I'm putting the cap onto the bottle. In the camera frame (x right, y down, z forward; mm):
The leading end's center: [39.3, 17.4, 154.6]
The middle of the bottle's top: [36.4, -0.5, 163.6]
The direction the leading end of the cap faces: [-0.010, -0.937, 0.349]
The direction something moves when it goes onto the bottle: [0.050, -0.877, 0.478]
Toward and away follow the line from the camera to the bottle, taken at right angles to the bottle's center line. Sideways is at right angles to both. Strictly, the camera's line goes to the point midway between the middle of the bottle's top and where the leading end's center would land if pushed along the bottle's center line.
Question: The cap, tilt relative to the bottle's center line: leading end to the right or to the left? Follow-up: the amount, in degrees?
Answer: Left, 1°

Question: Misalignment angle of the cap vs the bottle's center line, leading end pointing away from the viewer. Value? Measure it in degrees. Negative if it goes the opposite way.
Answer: -9

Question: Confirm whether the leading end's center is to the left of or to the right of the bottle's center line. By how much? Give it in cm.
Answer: Right, 0.37 cm

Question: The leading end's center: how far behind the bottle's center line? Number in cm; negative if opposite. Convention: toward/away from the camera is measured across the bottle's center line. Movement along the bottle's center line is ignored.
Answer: 0.15
